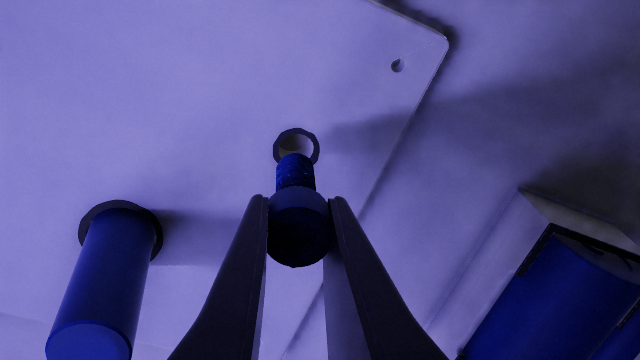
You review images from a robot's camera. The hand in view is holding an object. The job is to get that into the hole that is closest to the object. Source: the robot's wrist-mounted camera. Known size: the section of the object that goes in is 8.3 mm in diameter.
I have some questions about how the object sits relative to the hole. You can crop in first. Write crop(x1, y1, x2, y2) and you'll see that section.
crop(200, 50, 400, 250)
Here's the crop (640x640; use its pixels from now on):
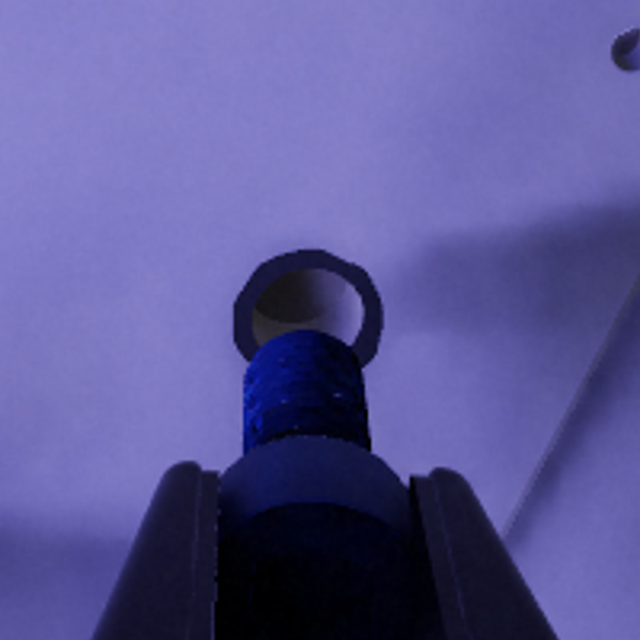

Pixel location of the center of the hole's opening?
[308, 321]

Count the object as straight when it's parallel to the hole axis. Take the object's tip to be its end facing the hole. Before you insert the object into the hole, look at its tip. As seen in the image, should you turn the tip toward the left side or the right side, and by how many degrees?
The left side, 6 degrees

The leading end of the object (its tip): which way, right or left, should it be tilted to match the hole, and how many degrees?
Left, 6°

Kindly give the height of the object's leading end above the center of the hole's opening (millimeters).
17.0

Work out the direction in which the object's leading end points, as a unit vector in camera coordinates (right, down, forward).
[-0.04, -0.45, 0.89]

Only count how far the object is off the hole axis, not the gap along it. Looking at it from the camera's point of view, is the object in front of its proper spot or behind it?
front

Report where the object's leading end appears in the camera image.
[304, 380]

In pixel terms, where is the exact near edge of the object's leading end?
[289, 326]

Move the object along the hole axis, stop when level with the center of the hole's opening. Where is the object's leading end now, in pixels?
[278, 282]

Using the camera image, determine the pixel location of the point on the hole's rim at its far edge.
[321, 370]

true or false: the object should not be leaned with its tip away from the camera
true

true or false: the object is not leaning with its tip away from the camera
false

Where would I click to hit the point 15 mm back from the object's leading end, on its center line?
[305, 487]

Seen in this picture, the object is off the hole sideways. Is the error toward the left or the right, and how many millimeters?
Toward the left, 1.4 mm

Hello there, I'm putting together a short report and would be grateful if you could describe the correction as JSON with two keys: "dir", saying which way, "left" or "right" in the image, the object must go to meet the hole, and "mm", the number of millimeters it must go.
{"dir": "right", "mm": 1.4}

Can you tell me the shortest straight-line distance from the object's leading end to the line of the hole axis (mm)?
4.1
